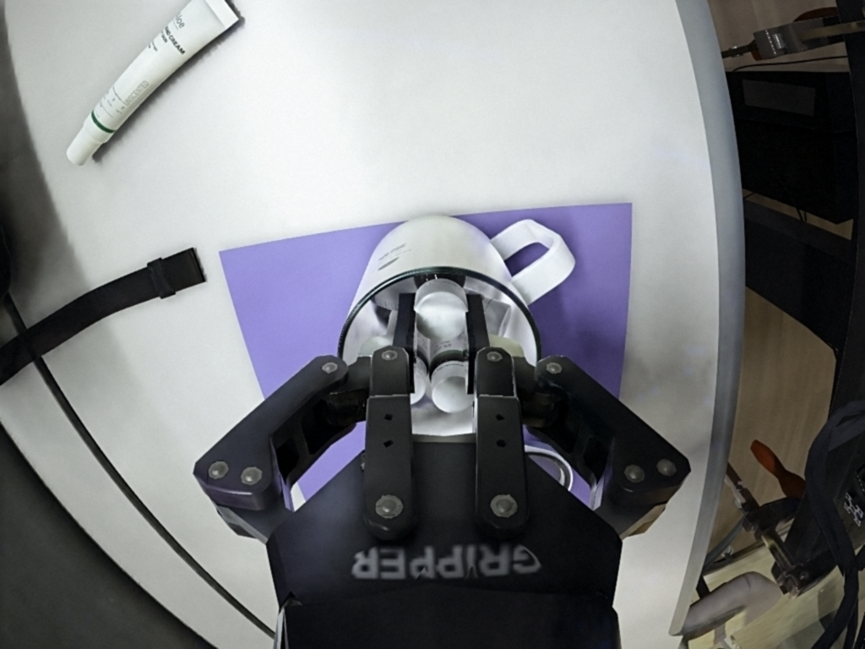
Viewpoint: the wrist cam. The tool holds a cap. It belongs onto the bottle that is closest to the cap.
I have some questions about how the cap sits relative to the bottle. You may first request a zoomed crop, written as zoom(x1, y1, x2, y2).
zoom(390, 240, 490, 340)
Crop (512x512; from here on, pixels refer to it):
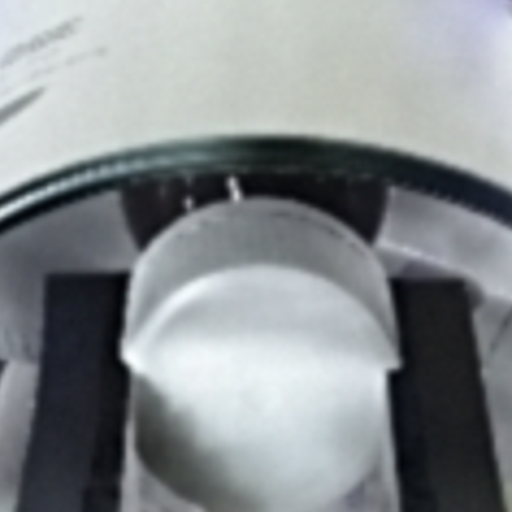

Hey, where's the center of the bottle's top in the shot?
[258, 222]

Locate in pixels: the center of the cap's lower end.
[258, 324]

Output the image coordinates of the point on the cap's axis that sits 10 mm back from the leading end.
[260, 378]

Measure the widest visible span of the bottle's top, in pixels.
196

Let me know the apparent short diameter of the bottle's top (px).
182

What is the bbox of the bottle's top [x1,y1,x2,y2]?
[160, 129, 356, 312]

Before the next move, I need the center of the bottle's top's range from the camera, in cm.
18.6 cm

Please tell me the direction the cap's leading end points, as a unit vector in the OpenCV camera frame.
[0.00, -0.44, 0.90]

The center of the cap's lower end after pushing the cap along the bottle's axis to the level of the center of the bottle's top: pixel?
[254, 274]

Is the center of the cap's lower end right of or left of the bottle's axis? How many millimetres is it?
0.6 mm left

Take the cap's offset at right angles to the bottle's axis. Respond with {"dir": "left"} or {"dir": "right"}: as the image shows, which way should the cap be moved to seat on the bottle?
{"dir": "right"}

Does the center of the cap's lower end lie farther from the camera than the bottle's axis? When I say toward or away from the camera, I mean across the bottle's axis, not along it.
Yes

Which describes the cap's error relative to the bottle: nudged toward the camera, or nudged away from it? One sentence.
It's nudged away from the camera.

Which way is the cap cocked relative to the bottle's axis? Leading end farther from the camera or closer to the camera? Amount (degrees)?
0.6° closer

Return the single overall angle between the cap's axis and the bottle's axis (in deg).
1.0
